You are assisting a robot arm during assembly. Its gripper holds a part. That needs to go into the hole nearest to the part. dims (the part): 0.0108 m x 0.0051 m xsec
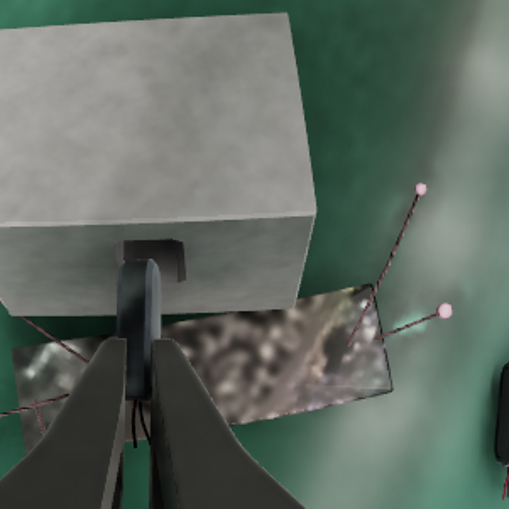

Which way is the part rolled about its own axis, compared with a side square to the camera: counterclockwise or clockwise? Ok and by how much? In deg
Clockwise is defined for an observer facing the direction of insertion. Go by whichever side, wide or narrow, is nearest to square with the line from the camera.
counterclockwise, 10°
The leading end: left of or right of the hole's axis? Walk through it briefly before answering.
Leading end at (140, 260), hole at (151, 263)
Gap along the axis ≈ 0.4 mm
Pushed straight in, it lands at (140, 257)
Its miss has a component of 10.7 px left
Scale that way ≈ 6.49 px/mm
Offset = 10.7 / 6.49 = 1.6 mm
So: left
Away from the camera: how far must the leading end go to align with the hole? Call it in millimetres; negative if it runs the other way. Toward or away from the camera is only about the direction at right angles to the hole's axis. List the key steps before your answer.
Leading end at (140, 260), hole at (151, 263)
Gap along the axis ≈ 0.4 mm
Pushed straight in, it lands at (140, 257)
Its miss has a component of 5.6 px towards the camera
Scale that way ≈ 2.77 px/mm
Offset = 5.6 / 2.77 = 2.0 mm
So: 2.0
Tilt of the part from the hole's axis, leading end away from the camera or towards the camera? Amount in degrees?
towards, 11°
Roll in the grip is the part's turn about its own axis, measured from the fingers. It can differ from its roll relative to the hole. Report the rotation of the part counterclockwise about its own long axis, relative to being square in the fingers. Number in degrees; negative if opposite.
11
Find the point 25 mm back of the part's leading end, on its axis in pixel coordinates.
(137, 424)
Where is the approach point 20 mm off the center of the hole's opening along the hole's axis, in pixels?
(150, 386)
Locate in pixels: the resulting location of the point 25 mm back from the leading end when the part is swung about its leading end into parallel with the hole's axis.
(138, 419)
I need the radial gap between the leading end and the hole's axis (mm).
2.6 mm
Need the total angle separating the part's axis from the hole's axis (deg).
11°
